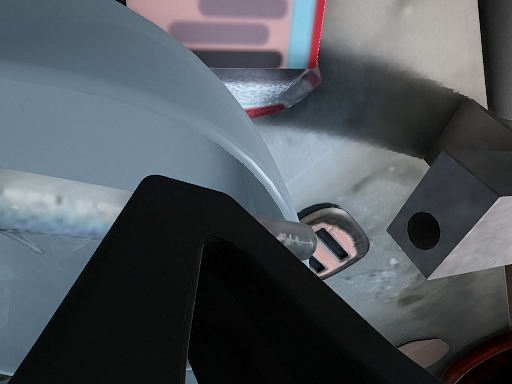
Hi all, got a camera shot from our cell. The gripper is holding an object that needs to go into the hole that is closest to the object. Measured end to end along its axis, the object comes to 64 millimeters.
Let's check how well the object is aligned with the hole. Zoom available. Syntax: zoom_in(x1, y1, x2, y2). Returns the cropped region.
zoom_in(220, 110, 470, 360)
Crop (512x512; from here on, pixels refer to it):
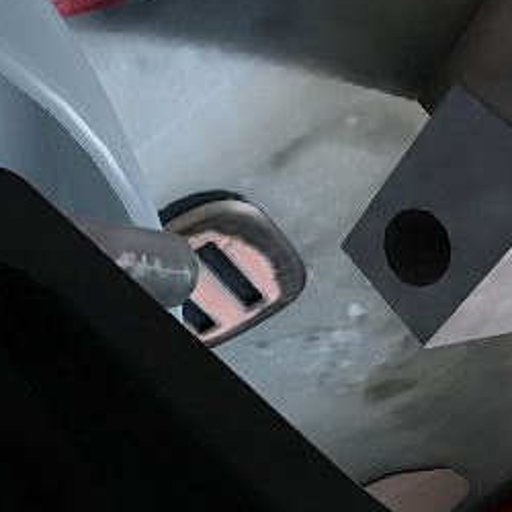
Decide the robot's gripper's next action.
Tilt the object's rear end 10 deg toward the bottom of the picture and 11 deg further from the camera, pivoting on its leading end. Then guide it straight in.
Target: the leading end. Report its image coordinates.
(179, 272)
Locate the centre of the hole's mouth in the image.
(415, 247)
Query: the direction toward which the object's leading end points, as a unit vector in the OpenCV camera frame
[0.78, 0.18, 0.59]
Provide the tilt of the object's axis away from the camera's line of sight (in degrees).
45
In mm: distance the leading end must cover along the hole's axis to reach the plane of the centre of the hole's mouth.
34.4 mm
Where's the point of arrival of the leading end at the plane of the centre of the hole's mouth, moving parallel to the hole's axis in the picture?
(415, 247)
